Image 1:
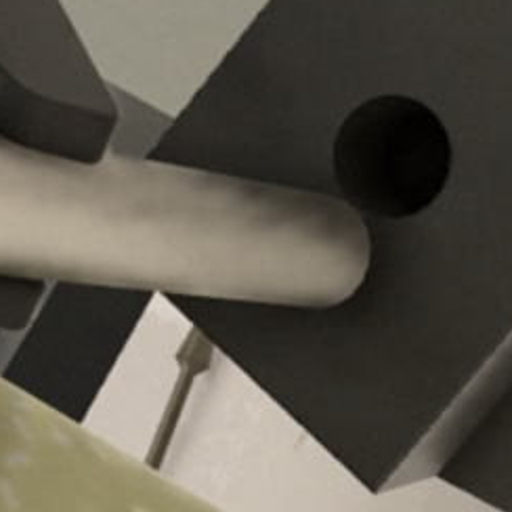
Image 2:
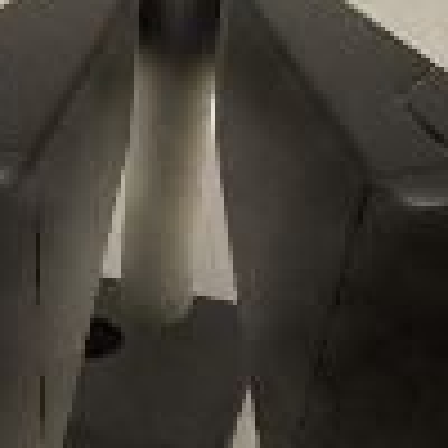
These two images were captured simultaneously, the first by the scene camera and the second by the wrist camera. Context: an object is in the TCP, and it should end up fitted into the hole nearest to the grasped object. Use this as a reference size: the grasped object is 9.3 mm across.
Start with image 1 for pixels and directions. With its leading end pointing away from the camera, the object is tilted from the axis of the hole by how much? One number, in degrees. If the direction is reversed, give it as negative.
-9
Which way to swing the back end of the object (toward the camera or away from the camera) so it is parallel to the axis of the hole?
Toward
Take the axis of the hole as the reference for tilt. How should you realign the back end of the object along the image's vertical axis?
Tilt it down
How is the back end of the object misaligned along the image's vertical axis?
Tilted up
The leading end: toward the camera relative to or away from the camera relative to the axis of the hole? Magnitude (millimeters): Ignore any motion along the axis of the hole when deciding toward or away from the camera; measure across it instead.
Away, 3.5 mm
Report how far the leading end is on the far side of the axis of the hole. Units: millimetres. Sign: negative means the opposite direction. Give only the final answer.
3.5
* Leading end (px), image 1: (325, 252)
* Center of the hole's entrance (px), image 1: (391, 156)
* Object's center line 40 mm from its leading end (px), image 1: (45, 210)
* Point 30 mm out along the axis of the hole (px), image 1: (262, 141)
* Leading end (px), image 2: (154, 306)
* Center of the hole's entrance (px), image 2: (85, 336)
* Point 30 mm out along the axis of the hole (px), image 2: (93, 126)
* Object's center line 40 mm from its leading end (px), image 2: (176, 23)
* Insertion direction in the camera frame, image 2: [-0.04, 0.92, 0.39]
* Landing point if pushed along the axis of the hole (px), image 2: (151, 341)
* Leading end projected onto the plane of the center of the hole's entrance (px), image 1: (346, 252)
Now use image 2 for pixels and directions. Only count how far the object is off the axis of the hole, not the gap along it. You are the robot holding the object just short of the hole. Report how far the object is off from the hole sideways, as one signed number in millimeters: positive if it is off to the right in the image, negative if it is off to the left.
+9.0 mm
